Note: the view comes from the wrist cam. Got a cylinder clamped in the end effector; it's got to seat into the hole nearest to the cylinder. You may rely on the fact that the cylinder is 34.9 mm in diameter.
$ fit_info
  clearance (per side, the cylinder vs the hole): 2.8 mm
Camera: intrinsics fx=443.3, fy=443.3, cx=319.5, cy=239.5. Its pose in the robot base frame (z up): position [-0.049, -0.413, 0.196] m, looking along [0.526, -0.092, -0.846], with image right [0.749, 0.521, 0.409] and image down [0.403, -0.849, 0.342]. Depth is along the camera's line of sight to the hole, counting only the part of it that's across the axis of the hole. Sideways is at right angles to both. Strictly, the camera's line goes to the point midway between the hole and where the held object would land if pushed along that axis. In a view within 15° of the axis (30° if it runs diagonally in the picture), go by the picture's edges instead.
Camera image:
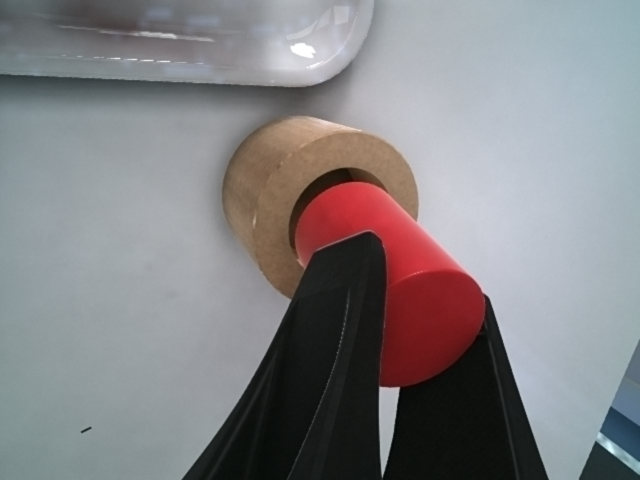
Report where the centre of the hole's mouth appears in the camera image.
[342, 224]
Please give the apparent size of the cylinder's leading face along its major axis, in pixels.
109 px
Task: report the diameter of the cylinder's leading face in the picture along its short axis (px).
89 px
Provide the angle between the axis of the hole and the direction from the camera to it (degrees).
33°
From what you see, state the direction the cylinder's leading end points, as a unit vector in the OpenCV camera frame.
[-0.28, -0.49, 0.83]
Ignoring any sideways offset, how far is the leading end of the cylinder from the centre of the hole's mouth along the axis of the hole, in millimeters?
12.6 mm
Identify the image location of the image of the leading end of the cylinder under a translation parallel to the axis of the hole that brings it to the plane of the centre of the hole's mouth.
[330, 220]
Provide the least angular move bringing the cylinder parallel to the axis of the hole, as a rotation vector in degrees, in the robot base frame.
[-11, 1, 0]
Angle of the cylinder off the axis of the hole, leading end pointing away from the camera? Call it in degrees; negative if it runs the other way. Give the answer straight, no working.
+1
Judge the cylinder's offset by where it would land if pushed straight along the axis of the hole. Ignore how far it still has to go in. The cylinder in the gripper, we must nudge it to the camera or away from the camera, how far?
Away from the camera, 5.1 mm.
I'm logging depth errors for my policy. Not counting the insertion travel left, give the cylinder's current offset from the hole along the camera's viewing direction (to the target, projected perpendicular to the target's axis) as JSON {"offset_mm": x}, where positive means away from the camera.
{"offset_mm": -5.1}
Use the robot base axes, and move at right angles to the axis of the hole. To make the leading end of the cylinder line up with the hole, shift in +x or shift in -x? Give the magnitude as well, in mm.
+x, 5.2 mm
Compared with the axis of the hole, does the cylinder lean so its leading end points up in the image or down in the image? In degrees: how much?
up, 11°
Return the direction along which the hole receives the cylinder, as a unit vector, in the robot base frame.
[0.00, 0.00, -1.00]
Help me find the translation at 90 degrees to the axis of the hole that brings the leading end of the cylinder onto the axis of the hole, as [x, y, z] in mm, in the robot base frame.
[5.2, 0.7, 0.0]
